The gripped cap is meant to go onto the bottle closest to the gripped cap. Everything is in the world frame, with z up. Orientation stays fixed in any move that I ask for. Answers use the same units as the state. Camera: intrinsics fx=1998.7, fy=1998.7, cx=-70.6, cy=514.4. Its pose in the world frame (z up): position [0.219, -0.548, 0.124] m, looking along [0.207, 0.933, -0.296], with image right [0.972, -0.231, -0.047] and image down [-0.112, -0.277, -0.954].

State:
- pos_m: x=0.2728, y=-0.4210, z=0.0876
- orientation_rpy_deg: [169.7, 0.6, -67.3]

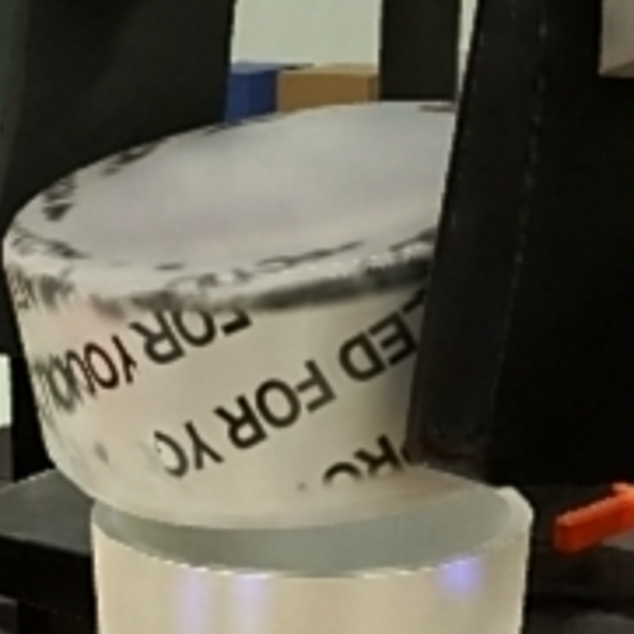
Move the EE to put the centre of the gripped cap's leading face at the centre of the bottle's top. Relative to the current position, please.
x=-0.0013, y=-0.0018, z=-0.0061

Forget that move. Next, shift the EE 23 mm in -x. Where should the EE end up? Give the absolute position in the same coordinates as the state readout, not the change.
x=0.2498, y=-0.4210, z=0.0876
